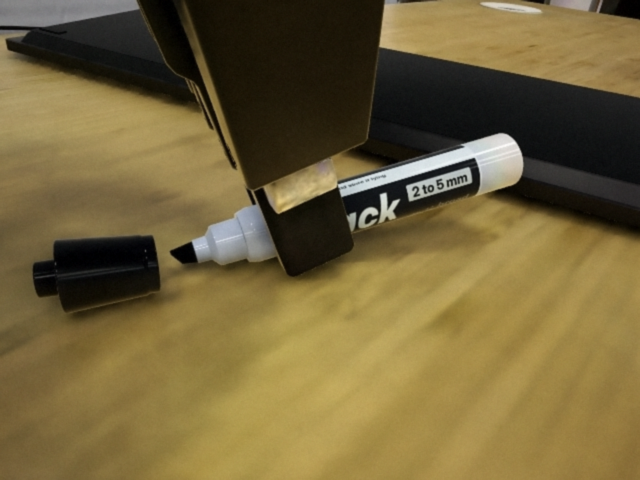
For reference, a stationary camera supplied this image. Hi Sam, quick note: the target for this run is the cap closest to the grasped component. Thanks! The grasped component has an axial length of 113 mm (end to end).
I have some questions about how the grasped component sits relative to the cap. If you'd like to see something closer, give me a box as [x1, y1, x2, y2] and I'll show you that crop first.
[130, 190, 290, 350]
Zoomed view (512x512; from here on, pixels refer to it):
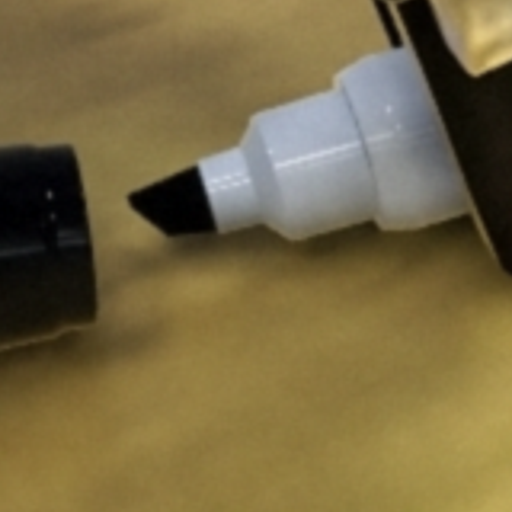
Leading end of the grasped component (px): [131, 212]
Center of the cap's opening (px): [85, 233]
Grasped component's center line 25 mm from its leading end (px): [399, 133]
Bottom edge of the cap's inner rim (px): [96, 312]
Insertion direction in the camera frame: [-0.92, 0.13, -0.36]
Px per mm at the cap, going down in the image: 12.2
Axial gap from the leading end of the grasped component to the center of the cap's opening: 0.0047 m
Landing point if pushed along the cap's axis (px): [76, 220]
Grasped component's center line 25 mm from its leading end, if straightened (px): [402, 174]
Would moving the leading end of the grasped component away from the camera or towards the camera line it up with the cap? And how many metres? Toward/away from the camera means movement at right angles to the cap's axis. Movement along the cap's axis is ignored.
Can't tell exactly from this view: probably between 0.0260 m towards and 0.0080 m towards. I'd look again from closer, or from another side.
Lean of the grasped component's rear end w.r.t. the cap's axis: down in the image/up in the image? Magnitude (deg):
Up, 9°
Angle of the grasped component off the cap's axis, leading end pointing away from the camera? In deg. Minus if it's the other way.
7
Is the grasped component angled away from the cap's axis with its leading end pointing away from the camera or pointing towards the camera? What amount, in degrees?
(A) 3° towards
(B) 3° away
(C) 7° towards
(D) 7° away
D
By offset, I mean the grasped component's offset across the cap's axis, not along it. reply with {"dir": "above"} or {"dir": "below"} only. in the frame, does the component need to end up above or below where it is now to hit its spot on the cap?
{"dir": "below"}
